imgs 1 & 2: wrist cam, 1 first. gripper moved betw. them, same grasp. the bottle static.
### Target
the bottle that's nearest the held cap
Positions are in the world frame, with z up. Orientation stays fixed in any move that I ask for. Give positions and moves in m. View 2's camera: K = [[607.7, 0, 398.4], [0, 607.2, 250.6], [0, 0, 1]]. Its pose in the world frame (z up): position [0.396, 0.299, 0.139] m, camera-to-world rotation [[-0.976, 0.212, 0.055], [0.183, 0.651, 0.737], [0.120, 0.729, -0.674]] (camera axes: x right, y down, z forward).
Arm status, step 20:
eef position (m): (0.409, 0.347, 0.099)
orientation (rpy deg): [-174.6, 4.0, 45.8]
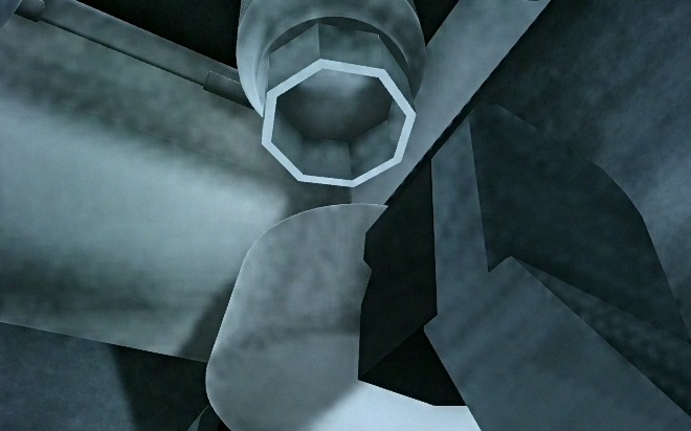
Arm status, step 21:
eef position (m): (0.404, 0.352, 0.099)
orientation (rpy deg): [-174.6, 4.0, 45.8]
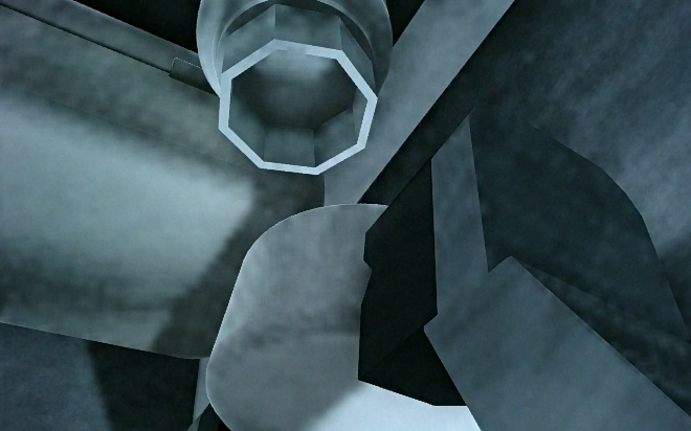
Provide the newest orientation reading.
[-174.6, 4.0, 45.8]
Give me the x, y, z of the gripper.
(0.404, 0.352, 0.099)
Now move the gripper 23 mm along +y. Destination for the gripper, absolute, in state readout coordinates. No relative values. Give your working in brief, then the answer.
Now at (0.404, 0.352, 0.099)
Move by (0.000, 0.023, 0.000)
x: 0.404 + 0.000 = 0.404
y: 0.352 + 0.023 = 0.375
z: 0.099 + 0.000 = 0.099
Final answer: (0.404, 0.375, 0.099)
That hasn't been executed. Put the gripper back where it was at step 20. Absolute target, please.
(0.409, 0.347, 0.099)
